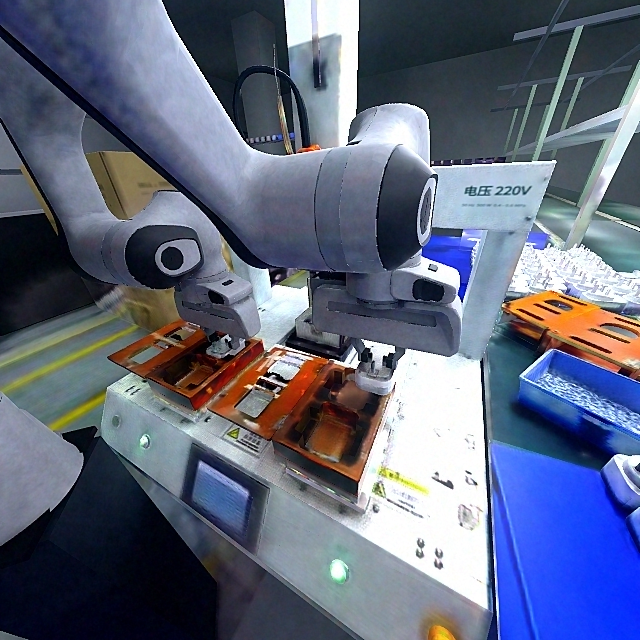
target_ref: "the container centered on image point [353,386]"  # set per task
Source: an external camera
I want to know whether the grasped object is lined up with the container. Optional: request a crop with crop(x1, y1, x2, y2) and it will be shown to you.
crop(320, 320, 490, 490)
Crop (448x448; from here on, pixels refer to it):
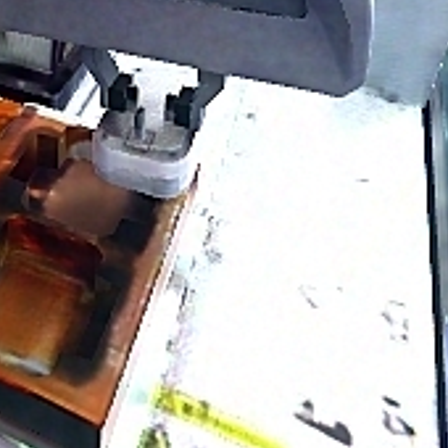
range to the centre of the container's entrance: 44.0 cm
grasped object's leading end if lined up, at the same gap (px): (89, 138)
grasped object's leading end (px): (153, 146)
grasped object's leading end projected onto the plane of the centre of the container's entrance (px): (149, 183)
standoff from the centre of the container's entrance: 3.14 cm
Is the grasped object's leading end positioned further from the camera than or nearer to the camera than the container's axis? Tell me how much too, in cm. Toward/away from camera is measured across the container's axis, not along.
Hard to tell from this view: probably between 0.90 cm nearer and 0.10 cm further. I'd look again from closer, or from another side.
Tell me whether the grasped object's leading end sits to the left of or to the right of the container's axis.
right
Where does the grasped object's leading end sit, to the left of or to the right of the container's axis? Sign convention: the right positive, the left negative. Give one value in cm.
3.87
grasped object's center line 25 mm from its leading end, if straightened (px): (156, 114)
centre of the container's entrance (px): (88, 175)
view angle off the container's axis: 44°
